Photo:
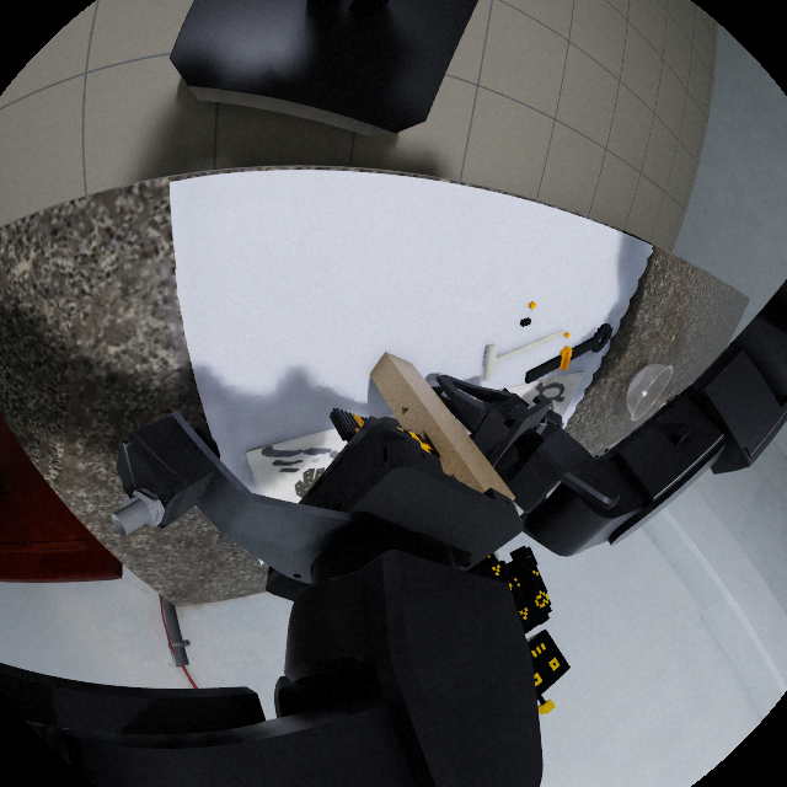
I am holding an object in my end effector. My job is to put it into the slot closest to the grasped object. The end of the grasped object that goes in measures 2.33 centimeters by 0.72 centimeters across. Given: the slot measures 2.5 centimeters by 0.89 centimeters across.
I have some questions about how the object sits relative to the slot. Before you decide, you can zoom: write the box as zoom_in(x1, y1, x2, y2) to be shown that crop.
zoom_in(320, 360, 490, 530)
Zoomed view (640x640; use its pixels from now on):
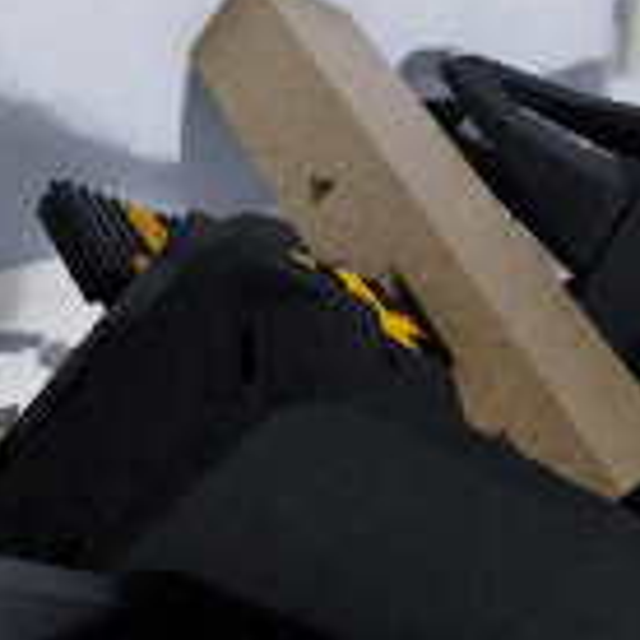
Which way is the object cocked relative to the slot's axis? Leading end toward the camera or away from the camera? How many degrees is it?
1° away
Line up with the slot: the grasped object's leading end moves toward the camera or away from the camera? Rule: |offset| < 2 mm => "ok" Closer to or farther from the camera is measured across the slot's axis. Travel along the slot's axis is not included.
ok
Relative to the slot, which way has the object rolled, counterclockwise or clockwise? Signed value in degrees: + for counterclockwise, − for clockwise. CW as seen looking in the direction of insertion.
+7
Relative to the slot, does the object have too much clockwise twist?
No.
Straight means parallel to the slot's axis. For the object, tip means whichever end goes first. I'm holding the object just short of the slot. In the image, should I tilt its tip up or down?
Up
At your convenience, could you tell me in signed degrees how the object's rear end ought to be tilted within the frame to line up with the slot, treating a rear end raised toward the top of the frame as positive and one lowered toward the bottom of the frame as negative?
-3°
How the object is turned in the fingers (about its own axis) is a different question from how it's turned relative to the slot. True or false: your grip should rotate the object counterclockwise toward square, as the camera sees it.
False
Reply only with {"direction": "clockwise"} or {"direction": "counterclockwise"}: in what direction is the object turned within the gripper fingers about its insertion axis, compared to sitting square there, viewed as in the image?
{"direction": "counterclockwise"}
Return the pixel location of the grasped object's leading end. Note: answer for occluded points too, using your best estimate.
(400, 331)
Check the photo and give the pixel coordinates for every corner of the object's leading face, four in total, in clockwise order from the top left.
(379, 280), (444, 356), (422, 384), (359, 308)
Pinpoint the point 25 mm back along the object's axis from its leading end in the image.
(309, 306)
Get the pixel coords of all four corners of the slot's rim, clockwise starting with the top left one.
(395, 268), (457, 361), (427, 394), (368, 300)
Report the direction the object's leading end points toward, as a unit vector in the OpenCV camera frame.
[0.70, 0.29, 0.65]
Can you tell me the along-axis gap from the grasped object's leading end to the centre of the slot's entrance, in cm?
0.29
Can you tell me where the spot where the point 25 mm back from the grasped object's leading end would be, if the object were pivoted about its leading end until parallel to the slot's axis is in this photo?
(306, 312)
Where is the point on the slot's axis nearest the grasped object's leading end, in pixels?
(401, 327)
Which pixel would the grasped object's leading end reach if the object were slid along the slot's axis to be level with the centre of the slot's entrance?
(410, 333)
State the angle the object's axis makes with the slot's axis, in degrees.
3
